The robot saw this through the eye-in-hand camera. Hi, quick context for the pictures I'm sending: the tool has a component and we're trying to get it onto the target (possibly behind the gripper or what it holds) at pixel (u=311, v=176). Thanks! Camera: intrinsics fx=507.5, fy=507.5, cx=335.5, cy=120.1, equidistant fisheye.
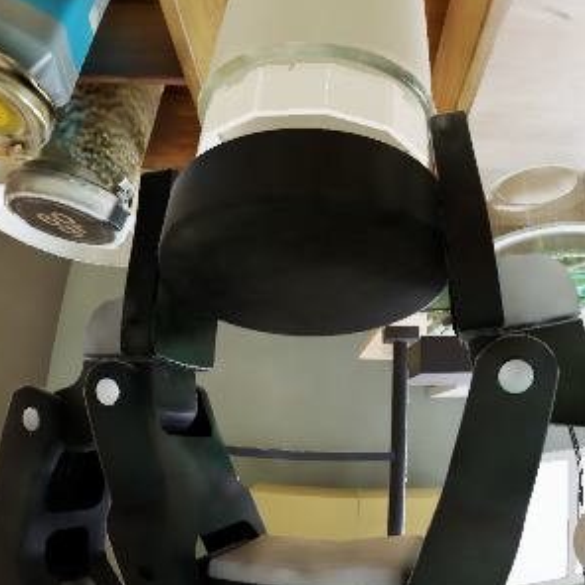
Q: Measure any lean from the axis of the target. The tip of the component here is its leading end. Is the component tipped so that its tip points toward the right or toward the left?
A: Its tip points toward the left.

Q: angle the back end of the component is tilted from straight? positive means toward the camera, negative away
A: +12°
